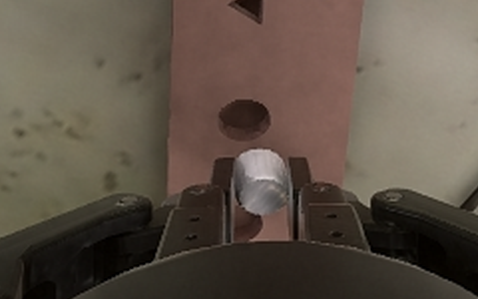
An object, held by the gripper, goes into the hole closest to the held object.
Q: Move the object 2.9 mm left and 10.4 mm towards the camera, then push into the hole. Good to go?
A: Not yet. Tilt the object's rear end 2.4° away from the camera, pivoting on its leading end. Then make that move, and push it straight in.
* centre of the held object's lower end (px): [258, 169]
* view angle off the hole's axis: 28.4°
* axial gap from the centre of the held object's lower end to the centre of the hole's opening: 17.1 mm
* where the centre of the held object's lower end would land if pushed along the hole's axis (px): [254, 143]
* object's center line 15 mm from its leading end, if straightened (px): [262, 196]
